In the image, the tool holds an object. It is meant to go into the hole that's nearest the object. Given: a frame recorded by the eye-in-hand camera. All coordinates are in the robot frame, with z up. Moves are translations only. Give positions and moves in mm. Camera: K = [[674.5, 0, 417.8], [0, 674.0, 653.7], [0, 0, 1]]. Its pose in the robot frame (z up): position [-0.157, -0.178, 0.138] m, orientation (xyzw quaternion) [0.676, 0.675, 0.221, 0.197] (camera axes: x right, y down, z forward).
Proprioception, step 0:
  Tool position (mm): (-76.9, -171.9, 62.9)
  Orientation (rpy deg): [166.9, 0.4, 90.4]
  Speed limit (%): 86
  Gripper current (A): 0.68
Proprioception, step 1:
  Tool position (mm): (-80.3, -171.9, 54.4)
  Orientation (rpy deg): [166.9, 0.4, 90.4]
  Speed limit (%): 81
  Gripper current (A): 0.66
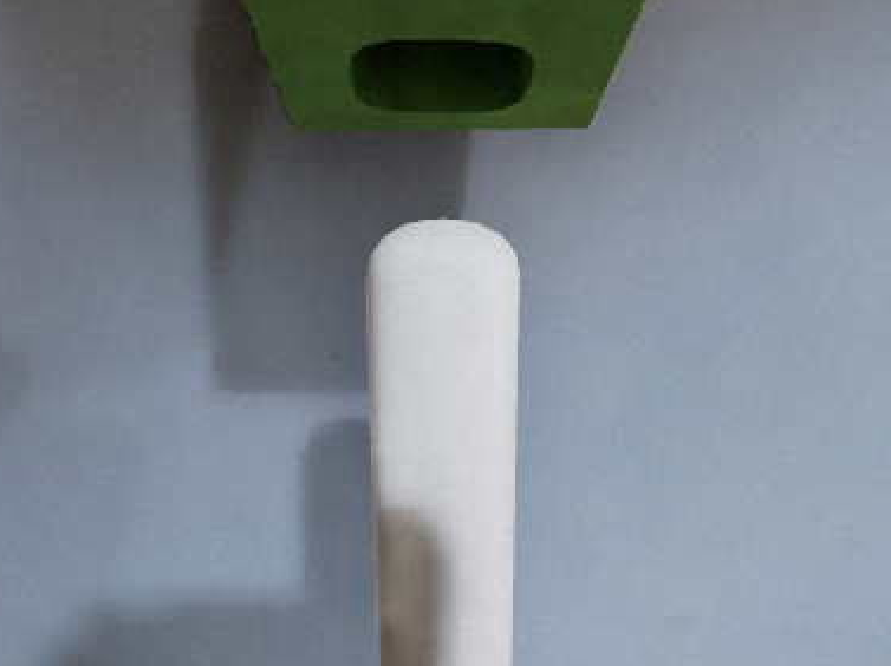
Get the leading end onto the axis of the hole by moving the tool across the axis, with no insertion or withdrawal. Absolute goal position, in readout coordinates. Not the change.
(-83.0, -172.6, 61.9)
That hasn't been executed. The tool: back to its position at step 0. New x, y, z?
(-76.9, -171.9, 62.9)
